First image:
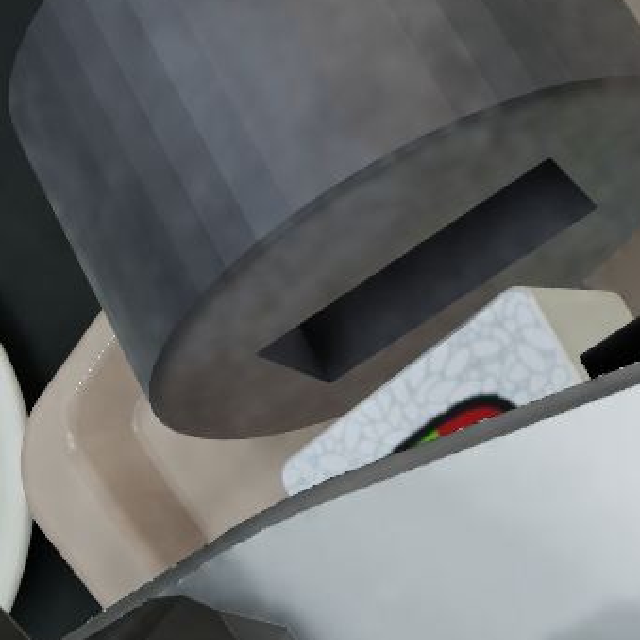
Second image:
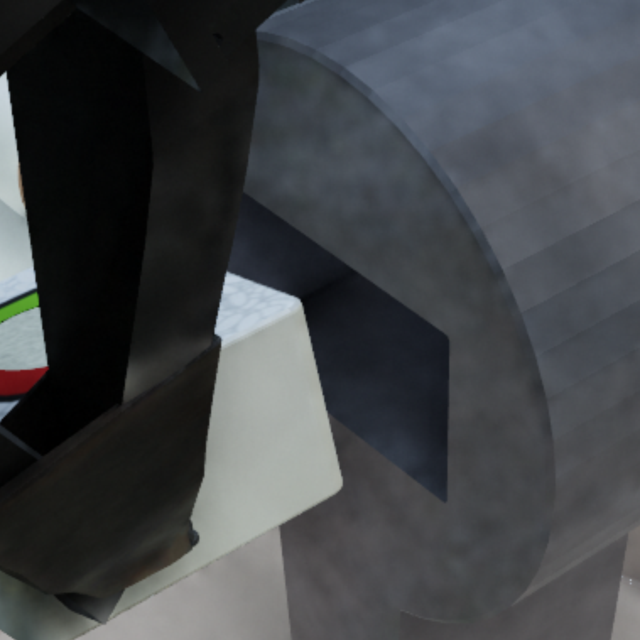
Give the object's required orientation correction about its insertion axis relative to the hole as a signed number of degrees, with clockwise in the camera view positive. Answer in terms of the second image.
16°

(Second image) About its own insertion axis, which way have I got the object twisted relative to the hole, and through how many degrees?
Counterclockwise, through 16 degrees.

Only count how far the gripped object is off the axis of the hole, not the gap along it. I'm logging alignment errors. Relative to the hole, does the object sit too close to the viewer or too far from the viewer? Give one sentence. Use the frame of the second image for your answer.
It sits too far from the viewer.

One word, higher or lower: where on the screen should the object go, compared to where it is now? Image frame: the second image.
lower

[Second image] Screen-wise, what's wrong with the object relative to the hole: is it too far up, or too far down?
It's too far up on the screen.
